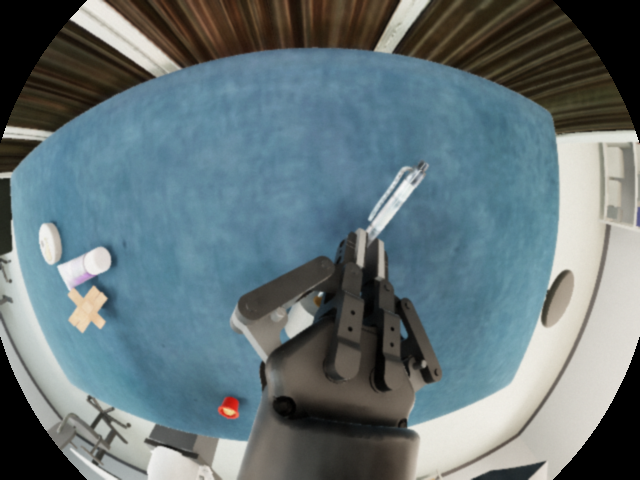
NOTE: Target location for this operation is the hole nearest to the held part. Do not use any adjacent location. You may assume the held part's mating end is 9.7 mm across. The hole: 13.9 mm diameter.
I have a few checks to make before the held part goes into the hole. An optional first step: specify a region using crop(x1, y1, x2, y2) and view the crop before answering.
crop(270, 250, 370, 350)
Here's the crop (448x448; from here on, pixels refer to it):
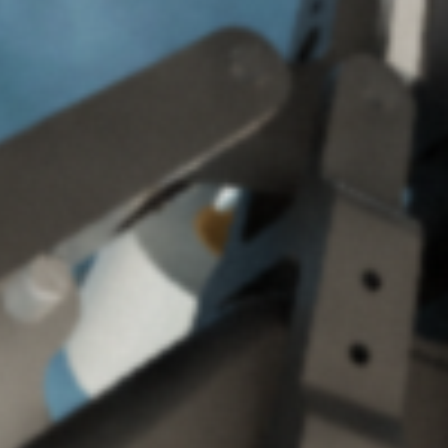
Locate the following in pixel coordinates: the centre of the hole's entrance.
(232, 234)
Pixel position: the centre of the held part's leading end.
(222, 206)
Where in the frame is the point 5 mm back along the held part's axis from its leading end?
(234, 191)
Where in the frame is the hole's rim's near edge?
(221, 253)
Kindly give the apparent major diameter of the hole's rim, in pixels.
67
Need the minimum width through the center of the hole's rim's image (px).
42
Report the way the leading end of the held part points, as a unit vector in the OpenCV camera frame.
[-0.49, 0.72, 0.49]
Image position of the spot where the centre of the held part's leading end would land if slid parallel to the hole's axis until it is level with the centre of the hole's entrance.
(208, 230)
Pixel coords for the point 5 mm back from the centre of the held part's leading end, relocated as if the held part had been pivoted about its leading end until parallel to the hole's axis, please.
(231, 189)
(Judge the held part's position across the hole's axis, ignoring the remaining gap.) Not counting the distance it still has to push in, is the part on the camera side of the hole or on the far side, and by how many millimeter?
On the camera side, 3 mm.
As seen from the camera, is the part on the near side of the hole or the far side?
near
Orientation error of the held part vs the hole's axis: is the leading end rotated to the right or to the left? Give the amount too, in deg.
Hard to tell from this view: probably between 14° left and 16° right. A closer look or another angle would help.
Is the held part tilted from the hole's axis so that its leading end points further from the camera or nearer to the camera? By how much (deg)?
Unclear from this view: probably between 12° nearer and 18° further. I'd look again from closer, or from another side.
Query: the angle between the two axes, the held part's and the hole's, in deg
9
